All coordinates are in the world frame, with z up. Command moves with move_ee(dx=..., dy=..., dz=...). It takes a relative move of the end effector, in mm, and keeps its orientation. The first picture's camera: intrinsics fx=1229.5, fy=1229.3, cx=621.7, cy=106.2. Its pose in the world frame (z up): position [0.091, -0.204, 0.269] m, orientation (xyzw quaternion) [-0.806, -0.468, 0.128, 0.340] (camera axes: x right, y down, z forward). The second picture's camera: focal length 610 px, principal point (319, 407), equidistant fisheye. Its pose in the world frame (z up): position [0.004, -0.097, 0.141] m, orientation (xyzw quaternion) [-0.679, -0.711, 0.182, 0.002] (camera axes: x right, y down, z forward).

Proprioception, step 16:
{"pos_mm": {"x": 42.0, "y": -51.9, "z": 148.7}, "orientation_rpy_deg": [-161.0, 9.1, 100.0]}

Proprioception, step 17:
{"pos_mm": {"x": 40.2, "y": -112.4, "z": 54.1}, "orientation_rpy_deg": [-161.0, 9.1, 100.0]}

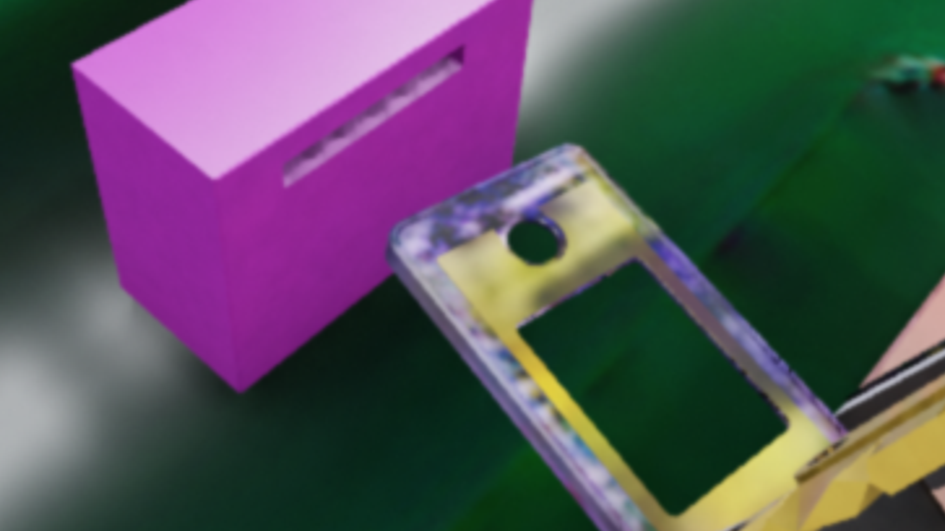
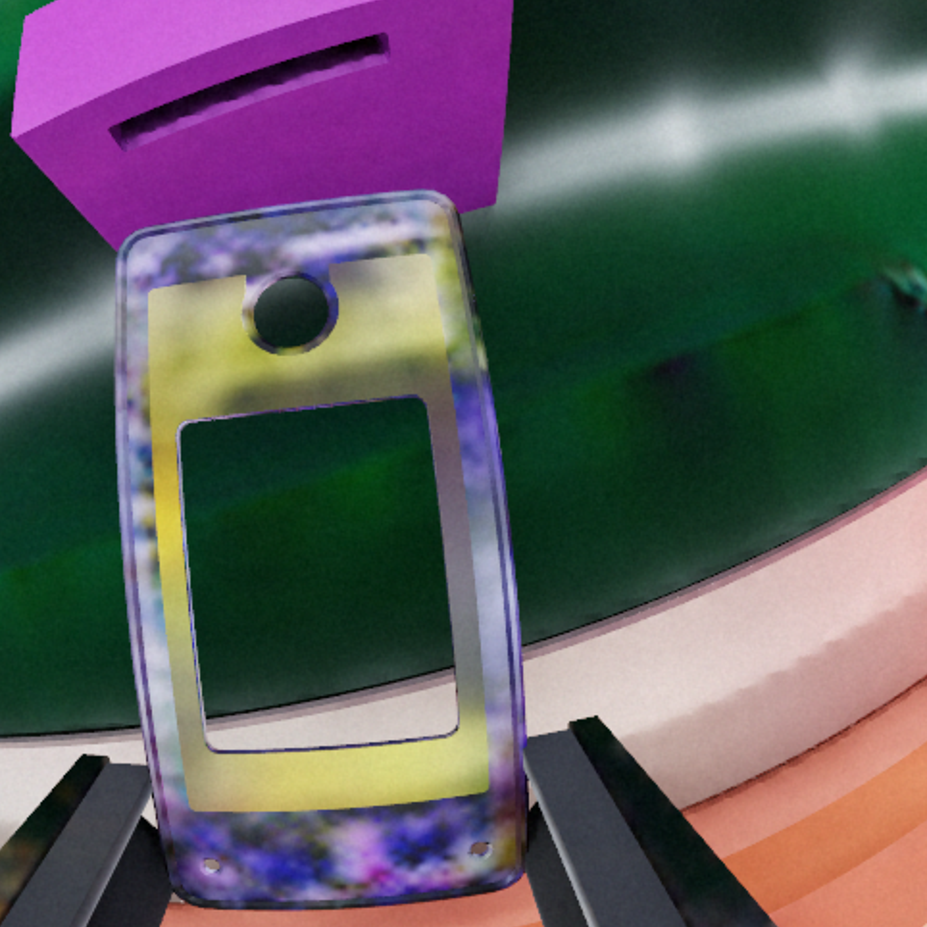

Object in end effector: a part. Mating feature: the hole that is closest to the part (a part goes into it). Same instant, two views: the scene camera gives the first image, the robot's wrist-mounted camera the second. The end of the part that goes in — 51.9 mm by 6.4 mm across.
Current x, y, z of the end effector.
{"x": 40.2, "y": -112.4, "z": 54.1}
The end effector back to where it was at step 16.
move_ee(dx=1.8, dy=60.5, dz=94.6)
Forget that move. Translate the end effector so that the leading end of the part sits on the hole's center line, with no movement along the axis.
move_ee(dx=-0.2, dy=0.4, dz=0.2)
